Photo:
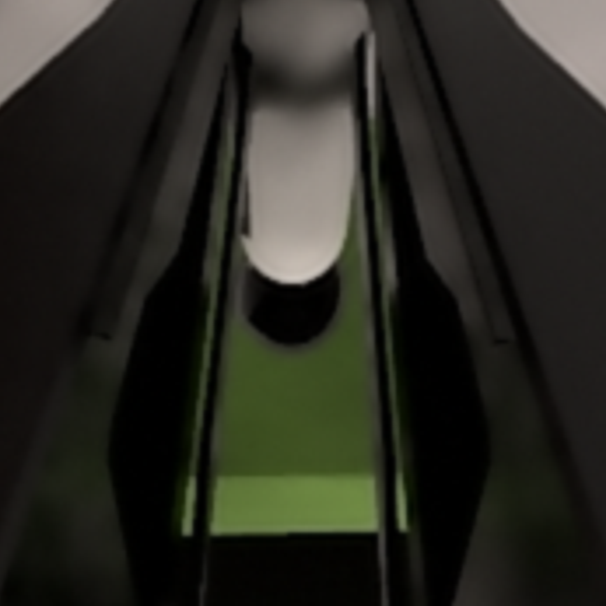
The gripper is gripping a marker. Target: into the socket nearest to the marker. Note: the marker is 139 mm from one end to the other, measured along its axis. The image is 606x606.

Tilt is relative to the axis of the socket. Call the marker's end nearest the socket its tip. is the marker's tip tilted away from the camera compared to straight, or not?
yes

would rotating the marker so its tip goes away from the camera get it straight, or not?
no

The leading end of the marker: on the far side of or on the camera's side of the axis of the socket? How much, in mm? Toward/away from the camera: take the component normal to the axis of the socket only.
camera's side, 2.4 mm
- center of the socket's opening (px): x=290, y=285
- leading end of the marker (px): x=293, y=222
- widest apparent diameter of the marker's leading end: 123 px
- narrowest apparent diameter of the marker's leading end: 106 px
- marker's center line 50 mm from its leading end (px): x=298, y=56
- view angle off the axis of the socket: 18.6°
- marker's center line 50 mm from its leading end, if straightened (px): x=301, y=43
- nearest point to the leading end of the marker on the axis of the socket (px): x=293, y=205
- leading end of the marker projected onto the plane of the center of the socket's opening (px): x=290, y=301
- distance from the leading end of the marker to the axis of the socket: 2.4 mm
